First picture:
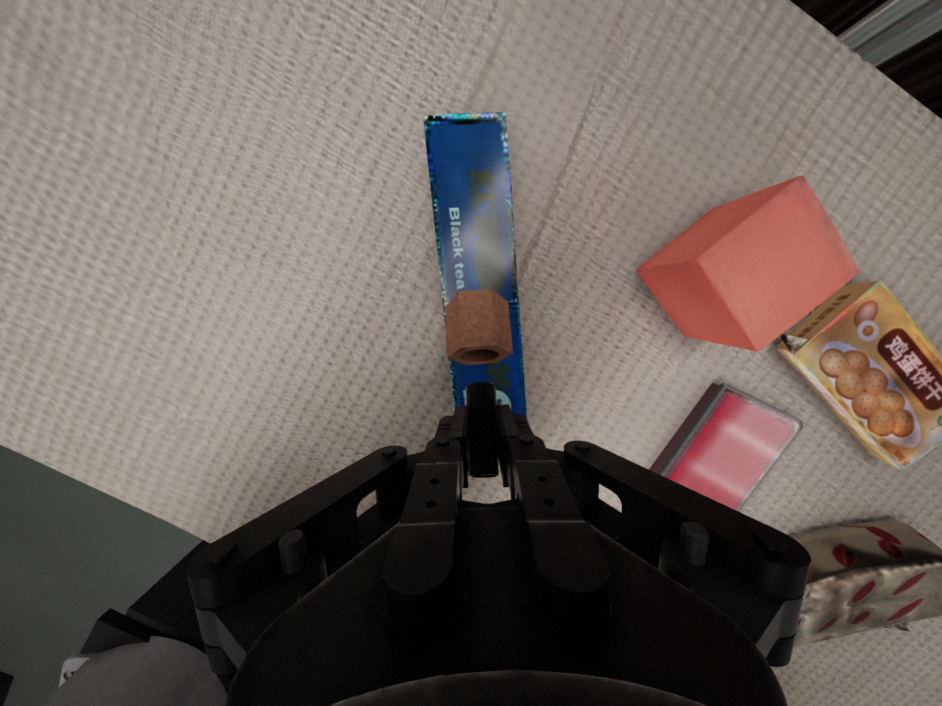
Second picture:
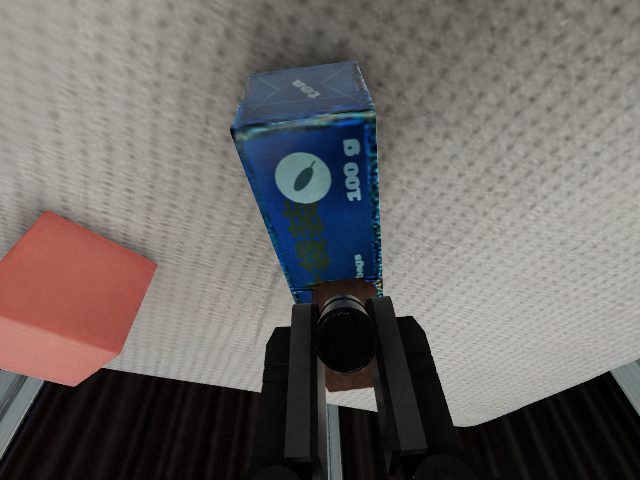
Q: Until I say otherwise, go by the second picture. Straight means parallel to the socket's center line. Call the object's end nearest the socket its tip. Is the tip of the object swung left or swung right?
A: It's swung left.
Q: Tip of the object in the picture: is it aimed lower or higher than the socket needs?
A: higher
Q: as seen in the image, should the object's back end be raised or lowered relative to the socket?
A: it should be raised.
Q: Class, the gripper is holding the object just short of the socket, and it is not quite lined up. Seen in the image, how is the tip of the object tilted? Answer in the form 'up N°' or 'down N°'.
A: up 9°
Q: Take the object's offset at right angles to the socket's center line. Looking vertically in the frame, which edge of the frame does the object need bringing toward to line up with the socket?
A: The bottom edge
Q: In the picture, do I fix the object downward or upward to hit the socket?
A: Fix it downward in the picture.
